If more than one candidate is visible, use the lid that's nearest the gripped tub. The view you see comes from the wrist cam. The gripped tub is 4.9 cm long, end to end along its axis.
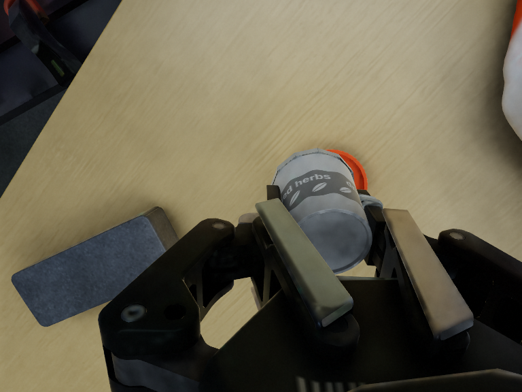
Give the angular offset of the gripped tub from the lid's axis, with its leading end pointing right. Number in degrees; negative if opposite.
-7

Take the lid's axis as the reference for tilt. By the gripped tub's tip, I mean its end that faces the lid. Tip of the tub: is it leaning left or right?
Left.

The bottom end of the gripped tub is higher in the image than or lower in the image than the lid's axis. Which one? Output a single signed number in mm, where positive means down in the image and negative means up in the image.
-10.0

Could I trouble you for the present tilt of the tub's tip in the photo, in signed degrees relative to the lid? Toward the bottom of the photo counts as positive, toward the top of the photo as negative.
-19°

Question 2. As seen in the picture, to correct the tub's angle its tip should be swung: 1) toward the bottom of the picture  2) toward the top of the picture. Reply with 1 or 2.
1

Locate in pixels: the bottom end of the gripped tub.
[311, 186]

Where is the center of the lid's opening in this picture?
[330, 186]

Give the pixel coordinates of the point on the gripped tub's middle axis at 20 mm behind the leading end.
[317, 206]

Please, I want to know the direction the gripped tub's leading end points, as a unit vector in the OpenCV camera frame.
[-0.02, -0.52, 0.85]

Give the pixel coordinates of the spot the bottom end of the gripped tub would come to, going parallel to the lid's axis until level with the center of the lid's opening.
[308, 171]
